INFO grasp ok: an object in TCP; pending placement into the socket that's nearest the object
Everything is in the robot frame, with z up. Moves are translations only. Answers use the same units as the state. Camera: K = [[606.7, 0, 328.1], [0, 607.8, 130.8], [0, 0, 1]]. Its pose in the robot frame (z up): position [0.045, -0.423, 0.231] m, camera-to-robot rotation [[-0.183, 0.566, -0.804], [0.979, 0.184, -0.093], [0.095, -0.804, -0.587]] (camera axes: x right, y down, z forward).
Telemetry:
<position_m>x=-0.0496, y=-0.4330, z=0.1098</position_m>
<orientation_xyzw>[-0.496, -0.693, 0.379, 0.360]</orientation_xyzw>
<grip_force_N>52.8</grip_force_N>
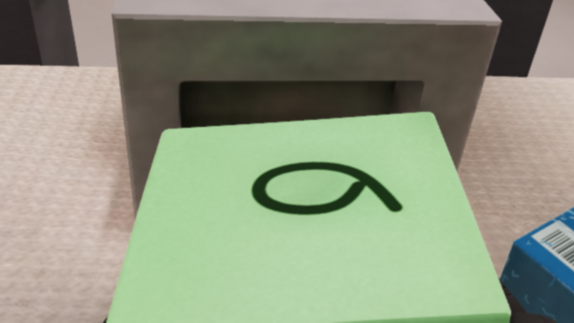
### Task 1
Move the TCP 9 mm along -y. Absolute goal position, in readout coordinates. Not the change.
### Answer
x=-0.0496, y=-0.4420, z=0.1098

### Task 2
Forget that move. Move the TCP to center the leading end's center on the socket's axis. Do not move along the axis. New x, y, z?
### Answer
x=-0.0502, y=-0.4314, z=0.1024

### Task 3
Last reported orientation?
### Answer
[-0.496, -0.693, 0.379, 0.360]
